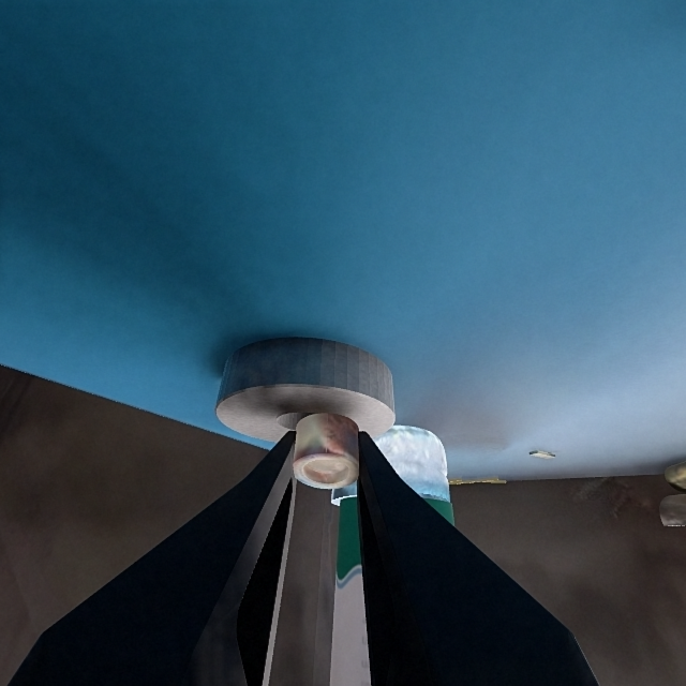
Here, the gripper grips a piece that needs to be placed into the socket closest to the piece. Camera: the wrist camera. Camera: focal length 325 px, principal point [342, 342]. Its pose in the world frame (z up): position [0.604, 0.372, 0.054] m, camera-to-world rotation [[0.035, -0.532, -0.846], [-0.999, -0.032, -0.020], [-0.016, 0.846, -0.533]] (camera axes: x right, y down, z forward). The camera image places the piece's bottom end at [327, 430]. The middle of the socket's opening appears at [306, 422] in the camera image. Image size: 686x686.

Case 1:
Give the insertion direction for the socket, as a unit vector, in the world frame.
[0.00, 0.00, -1.00]

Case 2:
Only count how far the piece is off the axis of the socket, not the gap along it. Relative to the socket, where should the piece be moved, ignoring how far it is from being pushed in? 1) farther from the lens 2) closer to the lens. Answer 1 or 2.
1

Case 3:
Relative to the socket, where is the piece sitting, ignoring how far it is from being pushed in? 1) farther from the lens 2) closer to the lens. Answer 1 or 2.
2

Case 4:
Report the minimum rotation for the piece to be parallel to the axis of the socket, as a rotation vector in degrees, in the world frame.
[0, -14, 0]

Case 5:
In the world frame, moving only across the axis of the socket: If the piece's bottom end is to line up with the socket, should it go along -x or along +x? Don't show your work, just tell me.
-x

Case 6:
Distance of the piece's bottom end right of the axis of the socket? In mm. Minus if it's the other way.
+7.8

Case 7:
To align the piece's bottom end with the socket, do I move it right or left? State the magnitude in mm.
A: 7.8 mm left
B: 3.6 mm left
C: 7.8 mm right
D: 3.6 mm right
A

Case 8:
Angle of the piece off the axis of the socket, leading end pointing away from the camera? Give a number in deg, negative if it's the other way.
+14

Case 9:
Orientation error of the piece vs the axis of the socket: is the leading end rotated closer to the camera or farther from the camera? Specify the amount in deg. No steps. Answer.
Farther, 14°
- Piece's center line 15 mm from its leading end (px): [325, 472]
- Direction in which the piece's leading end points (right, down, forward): [0.01, -0.69, 0.73]
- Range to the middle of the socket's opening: 12.8 cm
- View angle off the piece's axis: 59°
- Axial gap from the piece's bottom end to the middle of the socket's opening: 5.6 mm
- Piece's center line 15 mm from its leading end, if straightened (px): [325, 476]
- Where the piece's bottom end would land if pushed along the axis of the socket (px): [328, 415]
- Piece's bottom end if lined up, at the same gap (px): [305, 437]
